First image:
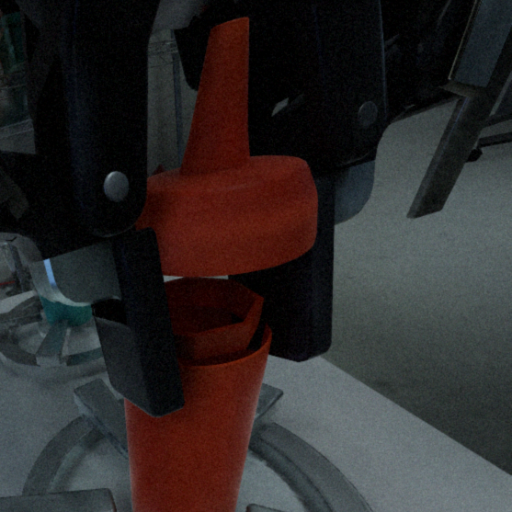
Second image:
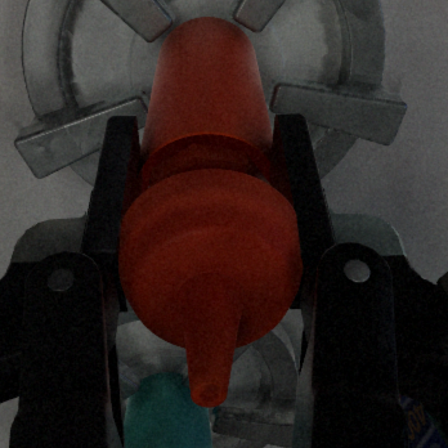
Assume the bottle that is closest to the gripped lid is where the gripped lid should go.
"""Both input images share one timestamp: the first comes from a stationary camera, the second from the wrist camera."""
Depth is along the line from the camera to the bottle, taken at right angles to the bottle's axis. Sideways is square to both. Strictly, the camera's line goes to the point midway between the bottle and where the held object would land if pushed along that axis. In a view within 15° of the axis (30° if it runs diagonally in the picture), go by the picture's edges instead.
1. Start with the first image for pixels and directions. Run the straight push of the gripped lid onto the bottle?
Yes. It's lined up and straight, so guide it straight on.
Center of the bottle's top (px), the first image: (191, 302)
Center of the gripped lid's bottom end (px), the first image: (205, 243)
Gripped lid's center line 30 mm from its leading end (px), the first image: (224, 44)
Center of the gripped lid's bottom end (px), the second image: (210, 247)
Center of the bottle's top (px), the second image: (208, 215)
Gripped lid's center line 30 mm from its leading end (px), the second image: (217, 377)
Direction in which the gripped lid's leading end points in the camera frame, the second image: [-0.04, -0.44, 0.90]
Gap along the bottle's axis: 15 mm
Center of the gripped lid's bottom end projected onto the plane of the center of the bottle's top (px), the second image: (207, 205)
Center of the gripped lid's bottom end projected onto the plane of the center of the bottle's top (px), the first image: (199, 306)
